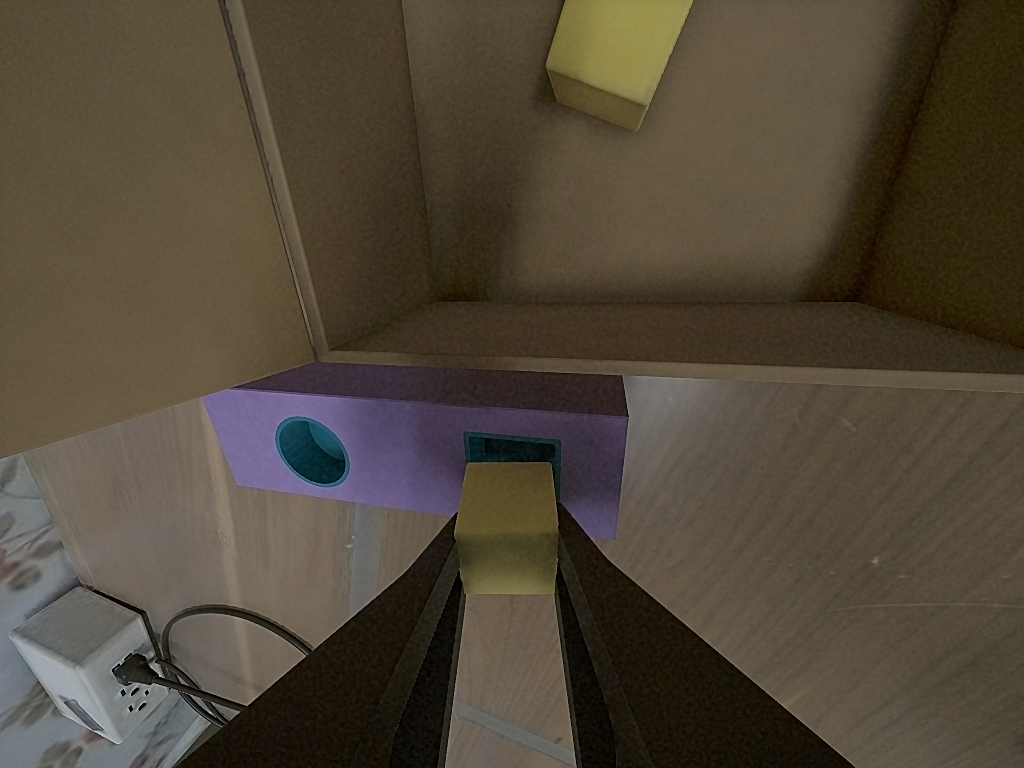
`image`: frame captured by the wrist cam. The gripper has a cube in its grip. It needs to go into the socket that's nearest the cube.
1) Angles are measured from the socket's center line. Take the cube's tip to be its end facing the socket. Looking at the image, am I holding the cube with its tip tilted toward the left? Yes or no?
Yes
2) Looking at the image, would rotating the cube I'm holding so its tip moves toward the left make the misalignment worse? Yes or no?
Yes
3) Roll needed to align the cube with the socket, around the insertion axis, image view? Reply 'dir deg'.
ccw 2
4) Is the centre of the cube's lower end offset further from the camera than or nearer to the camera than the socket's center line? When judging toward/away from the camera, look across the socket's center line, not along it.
further
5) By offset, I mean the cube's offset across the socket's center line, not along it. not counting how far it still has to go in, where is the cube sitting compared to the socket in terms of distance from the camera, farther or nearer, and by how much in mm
farther, 2.1 mm
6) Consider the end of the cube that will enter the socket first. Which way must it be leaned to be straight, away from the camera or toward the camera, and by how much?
Away from the camera, 3°
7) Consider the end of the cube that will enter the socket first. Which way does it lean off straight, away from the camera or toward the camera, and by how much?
Toward the camera, 3°
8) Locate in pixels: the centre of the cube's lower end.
x=509, y=491
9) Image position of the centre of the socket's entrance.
x=512, y=476
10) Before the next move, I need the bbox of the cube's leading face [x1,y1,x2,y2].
[466, 460, 551, 519]
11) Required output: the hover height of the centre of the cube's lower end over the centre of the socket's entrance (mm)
4.8
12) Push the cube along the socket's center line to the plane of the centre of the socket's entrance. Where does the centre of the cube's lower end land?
x=513, y=482
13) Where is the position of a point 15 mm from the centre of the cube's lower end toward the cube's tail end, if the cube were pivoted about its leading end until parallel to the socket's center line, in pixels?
x=497, y=526
